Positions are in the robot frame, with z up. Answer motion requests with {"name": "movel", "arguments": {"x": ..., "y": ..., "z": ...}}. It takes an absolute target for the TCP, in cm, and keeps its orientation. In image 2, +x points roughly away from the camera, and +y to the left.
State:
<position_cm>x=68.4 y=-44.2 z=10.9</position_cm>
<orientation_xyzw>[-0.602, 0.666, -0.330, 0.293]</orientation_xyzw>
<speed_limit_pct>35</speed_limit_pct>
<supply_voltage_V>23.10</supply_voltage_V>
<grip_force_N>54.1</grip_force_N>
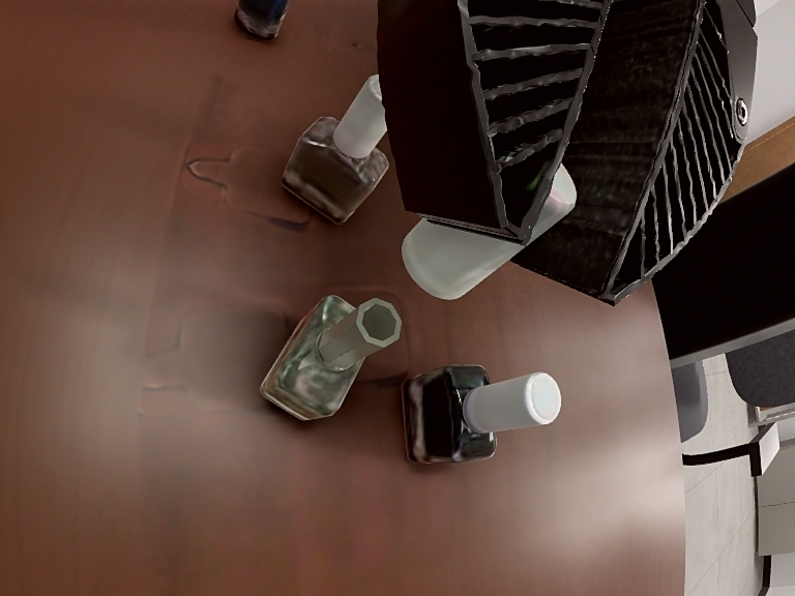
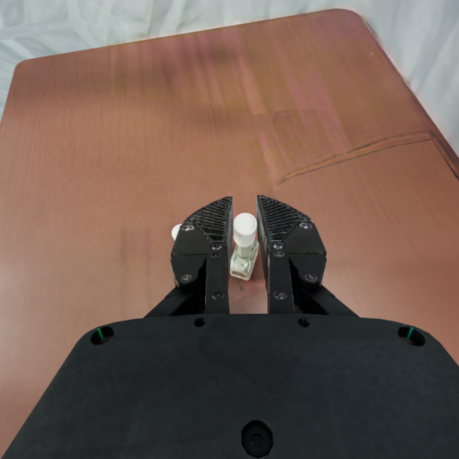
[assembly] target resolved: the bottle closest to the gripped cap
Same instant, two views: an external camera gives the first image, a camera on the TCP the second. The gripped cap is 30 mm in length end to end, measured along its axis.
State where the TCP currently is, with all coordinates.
x=68.4 y=-44.2 z=10.9
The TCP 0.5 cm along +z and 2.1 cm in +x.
{"name": "movel", "arguments": {"x": 70.5, "y": -44.2, "z": 11.4}}
